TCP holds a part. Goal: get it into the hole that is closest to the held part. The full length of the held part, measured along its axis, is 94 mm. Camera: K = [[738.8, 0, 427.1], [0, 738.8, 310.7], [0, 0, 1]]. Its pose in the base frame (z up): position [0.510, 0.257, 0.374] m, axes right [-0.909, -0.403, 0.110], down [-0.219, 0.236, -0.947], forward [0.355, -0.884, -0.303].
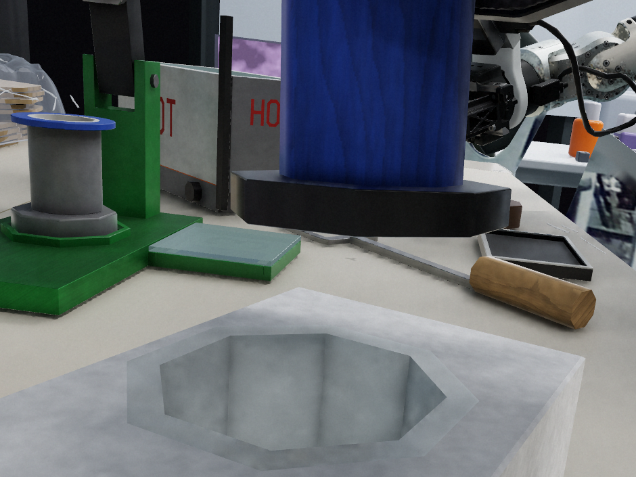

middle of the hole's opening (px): (303, 381)
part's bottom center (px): (369, 219)
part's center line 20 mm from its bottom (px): (374, 103)
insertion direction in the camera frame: [-0.11, 0.95, 0.30]
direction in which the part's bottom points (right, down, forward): [-0.06, 0.97, 0.23]
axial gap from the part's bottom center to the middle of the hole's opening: 29.9 mm
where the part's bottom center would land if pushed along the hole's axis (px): (355, 373)
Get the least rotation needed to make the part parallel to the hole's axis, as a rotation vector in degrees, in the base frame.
[-3, -5, 0]
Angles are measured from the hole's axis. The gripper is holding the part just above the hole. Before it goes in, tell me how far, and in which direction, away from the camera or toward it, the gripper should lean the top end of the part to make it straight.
5 degrees, toward the camera
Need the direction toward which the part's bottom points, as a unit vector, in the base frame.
[-0.08, 0.05, -1.00]
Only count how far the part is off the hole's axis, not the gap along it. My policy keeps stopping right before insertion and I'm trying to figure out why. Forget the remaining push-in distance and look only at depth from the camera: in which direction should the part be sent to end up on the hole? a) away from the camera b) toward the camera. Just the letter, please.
b
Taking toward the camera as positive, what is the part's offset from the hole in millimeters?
-5.3 mm
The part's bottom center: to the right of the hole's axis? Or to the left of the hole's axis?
right
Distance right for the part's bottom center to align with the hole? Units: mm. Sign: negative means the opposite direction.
-9.6
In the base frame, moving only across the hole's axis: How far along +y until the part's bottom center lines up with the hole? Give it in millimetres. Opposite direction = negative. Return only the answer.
9.3
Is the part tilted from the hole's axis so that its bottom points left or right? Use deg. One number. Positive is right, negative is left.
3
